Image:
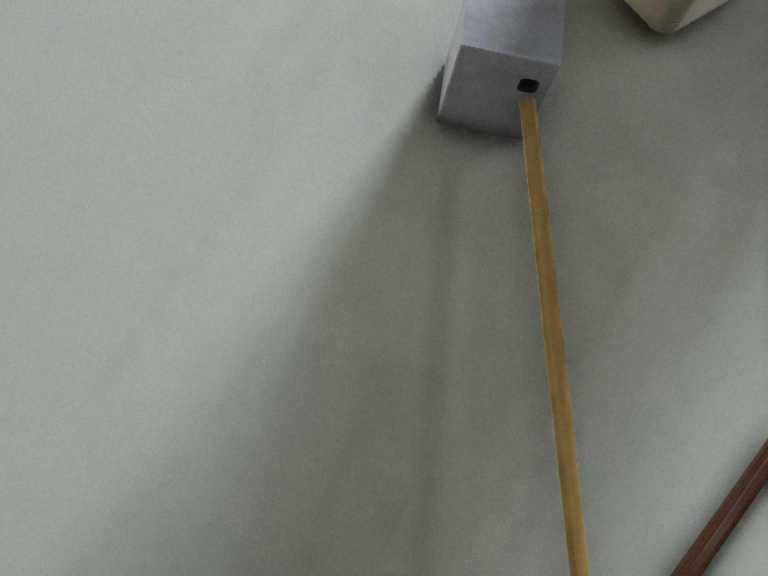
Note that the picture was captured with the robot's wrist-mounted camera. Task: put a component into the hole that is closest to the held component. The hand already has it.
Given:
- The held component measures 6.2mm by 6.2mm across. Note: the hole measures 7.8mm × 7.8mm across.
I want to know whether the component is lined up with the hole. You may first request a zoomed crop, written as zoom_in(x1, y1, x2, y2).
zoom_in(470, 50, 590, 170)
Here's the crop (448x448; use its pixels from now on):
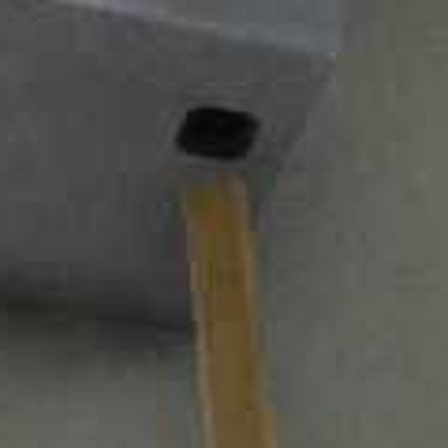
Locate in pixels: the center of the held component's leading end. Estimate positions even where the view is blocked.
(214, 196)
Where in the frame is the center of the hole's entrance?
(217, 134)
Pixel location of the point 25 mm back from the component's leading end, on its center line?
(235, 388)
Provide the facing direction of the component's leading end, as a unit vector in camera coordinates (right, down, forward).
[0.01, -0.88, 0.48]
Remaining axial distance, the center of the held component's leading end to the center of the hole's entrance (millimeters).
8.5 mm
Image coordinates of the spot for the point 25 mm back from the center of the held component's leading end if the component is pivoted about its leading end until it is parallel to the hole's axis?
(195, 399)
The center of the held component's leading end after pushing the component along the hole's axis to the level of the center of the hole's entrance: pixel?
(220, 130)
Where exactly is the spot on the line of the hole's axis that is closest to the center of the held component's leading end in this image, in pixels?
(211, 200)
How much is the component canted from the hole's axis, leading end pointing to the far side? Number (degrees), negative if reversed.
4
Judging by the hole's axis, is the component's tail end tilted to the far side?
no
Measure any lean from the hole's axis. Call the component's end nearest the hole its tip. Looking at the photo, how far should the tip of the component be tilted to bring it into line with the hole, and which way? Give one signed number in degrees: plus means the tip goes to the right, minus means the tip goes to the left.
9°
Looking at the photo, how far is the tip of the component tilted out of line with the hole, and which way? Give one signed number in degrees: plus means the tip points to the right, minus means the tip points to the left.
-9°
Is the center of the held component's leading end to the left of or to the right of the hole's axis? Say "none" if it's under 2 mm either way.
none
